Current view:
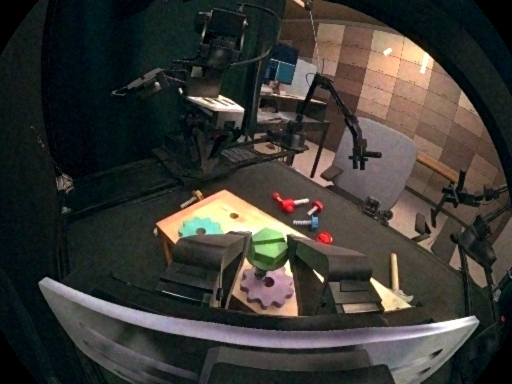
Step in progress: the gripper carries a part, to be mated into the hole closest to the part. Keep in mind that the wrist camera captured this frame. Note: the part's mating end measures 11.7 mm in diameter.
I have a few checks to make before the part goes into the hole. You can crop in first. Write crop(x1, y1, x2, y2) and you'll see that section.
crop(220, 220, 320, 320)
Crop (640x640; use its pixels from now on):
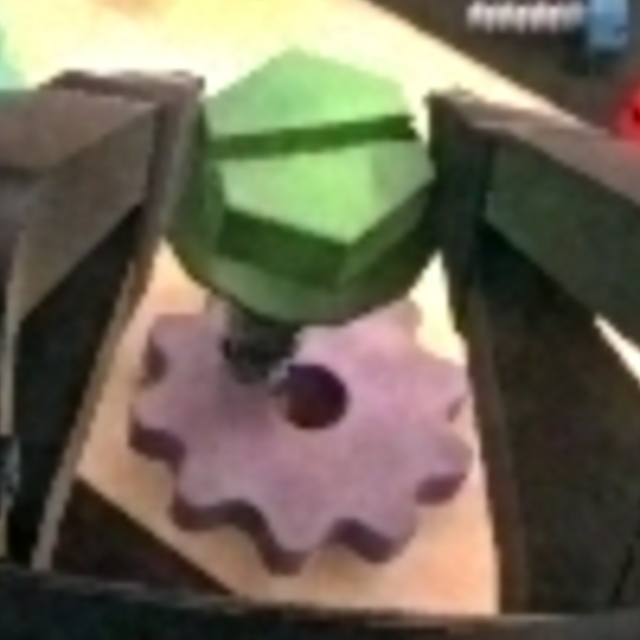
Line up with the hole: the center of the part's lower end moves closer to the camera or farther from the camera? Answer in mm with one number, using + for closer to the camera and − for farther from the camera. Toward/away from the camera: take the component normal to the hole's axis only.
+1.4
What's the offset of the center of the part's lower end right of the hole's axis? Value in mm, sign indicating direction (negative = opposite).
-9.9
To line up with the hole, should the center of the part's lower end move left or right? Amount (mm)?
9.9 mm right
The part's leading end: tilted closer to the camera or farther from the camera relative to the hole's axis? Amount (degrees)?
10° farther
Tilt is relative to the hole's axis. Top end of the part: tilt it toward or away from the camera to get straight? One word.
away
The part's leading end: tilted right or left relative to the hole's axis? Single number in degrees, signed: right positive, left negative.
0
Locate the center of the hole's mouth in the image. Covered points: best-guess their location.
(309, 395)
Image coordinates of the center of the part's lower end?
(253, 354)
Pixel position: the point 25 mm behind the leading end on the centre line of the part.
(275, 277)
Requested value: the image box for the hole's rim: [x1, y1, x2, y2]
[270, 363, 349, 429]
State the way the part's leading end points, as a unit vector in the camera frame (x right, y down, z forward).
[-0.10, 0.75, 0.66]
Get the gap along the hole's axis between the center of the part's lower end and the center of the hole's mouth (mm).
3.6
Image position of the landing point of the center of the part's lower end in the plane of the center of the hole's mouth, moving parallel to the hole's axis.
(249, 367)
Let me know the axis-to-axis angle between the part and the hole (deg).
10
